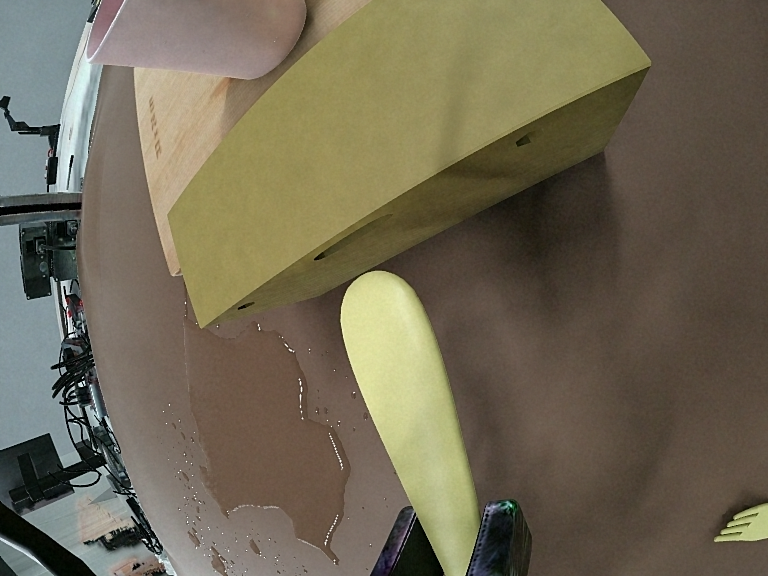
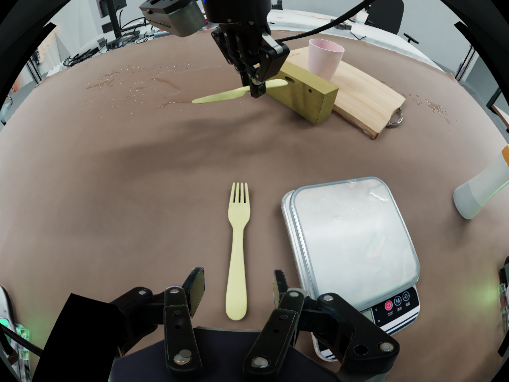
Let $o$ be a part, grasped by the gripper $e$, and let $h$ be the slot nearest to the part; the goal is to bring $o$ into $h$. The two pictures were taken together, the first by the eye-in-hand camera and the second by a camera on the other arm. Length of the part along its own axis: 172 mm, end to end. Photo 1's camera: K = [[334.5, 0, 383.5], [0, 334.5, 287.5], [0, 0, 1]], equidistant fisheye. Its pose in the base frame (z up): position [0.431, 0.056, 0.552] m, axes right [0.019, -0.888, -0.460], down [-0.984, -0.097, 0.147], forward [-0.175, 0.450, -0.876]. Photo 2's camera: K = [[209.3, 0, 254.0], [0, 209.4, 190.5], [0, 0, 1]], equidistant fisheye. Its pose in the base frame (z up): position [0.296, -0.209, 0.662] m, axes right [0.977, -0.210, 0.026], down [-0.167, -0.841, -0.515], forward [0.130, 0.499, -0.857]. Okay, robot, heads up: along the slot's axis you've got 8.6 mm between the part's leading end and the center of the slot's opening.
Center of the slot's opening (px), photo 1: (350, 238)
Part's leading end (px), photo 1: (364, 274)
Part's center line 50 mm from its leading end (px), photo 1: (432, 474)
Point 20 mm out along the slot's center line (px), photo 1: (385, 318)
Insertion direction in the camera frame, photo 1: [-0.40, -0.91, 0.06]
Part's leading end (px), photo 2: (285, 81)
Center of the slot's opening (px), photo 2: (289, 79)
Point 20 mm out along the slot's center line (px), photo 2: (281, 82)
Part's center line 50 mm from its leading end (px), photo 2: (264, 85)
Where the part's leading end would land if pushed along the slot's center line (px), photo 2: (289, 80)
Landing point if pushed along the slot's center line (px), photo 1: (350, 241)
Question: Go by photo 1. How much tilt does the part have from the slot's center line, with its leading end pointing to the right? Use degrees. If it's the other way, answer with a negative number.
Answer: 5
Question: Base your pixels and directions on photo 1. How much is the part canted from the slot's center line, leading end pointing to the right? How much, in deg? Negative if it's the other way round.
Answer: 5
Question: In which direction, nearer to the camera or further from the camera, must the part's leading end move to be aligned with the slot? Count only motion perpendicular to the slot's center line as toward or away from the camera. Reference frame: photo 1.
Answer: Nearer
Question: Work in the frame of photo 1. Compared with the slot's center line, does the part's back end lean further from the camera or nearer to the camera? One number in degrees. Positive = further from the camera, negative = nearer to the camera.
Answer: -8
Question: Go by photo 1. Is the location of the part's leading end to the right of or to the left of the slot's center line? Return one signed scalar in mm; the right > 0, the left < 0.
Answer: -0.3
